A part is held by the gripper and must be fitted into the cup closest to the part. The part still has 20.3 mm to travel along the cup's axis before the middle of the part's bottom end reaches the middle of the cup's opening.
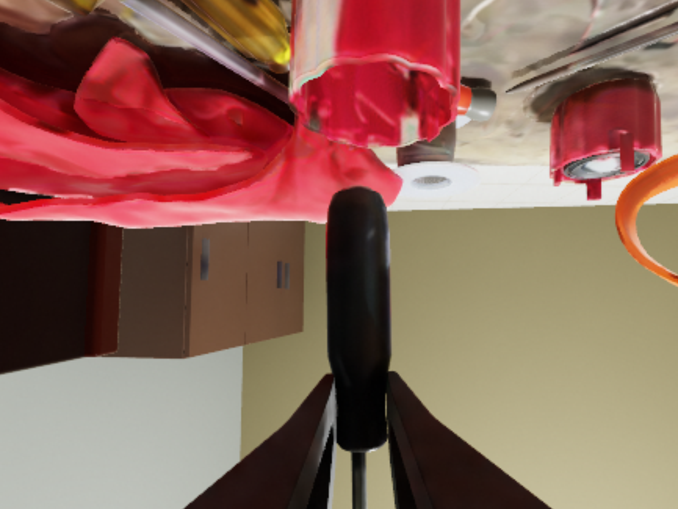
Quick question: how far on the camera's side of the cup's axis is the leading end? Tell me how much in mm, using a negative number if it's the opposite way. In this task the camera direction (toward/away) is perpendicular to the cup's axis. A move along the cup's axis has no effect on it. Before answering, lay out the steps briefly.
Leading end at (357, 190), cup at (375, 112)
Gap along the axis ≈ 20.3 mm
Pushed straight in, it lands at (357, 129)
Its miss has a component of 17.4 px away from the camera
Scale that way ≈ 1.6 px/mm
Offset = 17.4 / 1.6 = 10.9 mm
Final answer: -10.9
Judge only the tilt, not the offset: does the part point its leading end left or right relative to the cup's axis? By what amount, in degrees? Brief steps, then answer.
Leading end at (357, 190)
50 mm back along its center line: (360, 343)
If it were straight, that would be at (355, 343)
The difference has a component of 4.6 px right
At about 3.14 px/mm, that's 4.6 / 3.14 = 1.5 mm
Its back end leans asin(1.5 / 50) = 2° that way, so its leading end points left
Final answer: Left, 2°
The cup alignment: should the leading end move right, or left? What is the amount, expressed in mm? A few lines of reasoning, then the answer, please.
Leading end at (357, 190), cup at (375, 112)
Gap along the axis ≈ 20.3 mm
Pushed straight in, it lands at (357, 129)
Its miss has a component of 17.8 px left
Scale that way ≈ 3.16 px/mm
Offset = 17.8 / 3.16 = 5.6 mm
Final answer: Right, 5.6 mm
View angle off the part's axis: 71°
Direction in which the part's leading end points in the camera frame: [-0.03, -1.00, 0.07]
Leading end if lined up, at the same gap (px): (375, 178)
